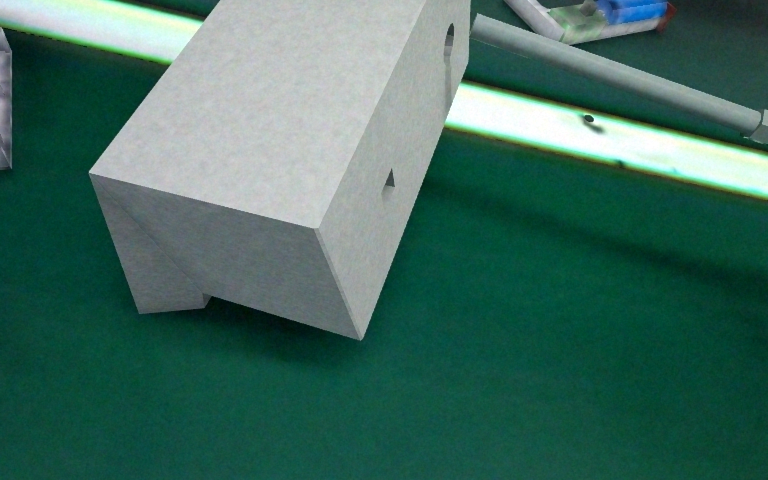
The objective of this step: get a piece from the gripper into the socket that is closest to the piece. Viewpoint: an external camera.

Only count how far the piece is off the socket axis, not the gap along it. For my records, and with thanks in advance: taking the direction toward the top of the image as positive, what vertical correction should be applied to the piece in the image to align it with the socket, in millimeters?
-6.0 mm
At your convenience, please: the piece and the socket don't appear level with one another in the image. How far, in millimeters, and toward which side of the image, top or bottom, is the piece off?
Toward the top, 6.0 mm
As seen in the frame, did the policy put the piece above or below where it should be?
Above
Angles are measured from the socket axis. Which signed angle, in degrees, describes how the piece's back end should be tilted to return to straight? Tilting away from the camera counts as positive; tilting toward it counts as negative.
-13°
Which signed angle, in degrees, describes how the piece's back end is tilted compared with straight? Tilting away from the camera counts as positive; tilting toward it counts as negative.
+13°
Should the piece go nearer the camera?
No
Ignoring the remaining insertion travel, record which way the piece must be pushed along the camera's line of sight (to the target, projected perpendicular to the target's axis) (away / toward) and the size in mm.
Away, 2.6 mm
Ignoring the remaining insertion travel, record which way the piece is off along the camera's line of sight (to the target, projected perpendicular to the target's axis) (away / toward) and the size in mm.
Toward, 2.6 mm
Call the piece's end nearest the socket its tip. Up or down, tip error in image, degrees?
Up 11°
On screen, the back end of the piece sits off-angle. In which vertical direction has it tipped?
Down
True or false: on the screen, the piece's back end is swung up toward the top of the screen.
False
